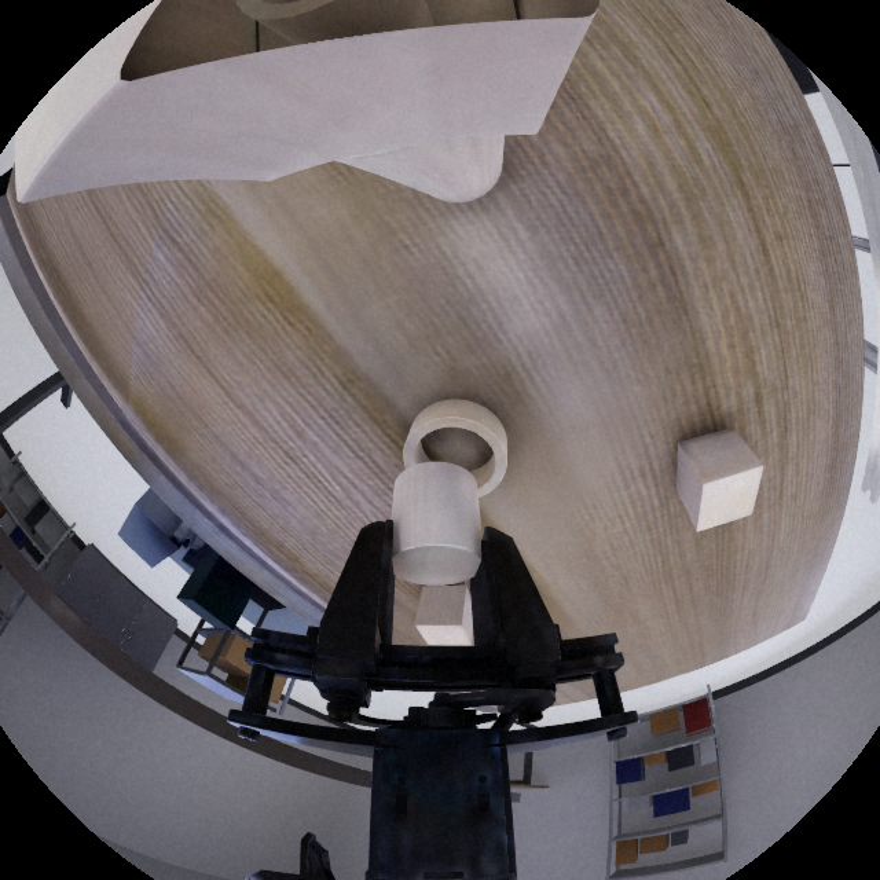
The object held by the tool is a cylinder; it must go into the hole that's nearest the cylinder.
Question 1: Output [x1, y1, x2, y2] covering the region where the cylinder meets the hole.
[310, 330, 560, 580]
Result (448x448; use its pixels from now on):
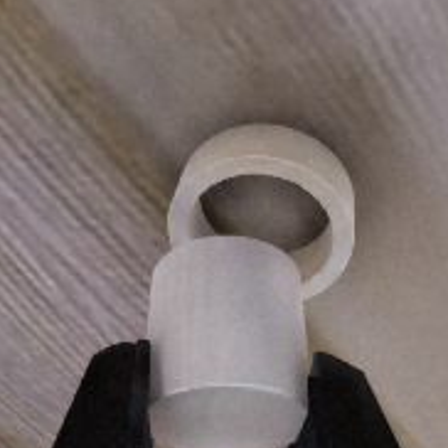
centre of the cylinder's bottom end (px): (226, 284)
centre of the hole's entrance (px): (259, 238)
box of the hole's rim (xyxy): [187, 175, 333, 293]
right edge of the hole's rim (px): (331, 253)
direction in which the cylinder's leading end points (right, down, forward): [-0.01, -0.70, 0.72]
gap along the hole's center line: 18.6 mm
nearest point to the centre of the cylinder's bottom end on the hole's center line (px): (248, 294)
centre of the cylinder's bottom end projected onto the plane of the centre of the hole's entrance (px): (239, 228)

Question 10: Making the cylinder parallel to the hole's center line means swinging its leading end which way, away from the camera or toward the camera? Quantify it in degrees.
away, 9°

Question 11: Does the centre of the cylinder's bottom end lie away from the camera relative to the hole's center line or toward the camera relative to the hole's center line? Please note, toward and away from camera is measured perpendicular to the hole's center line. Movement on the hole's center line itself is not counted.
toward

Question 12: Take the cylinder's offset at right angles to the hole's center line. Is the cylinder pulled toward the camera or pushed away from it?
pulled

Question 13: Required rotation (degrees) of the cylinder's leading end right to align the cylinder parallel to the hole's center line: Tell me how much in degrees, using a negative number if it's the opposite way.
10

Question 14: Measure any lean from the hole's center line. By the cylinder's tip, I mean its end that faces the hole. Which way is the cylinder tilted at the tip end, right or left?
Left
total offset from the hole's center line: 5.0 mm
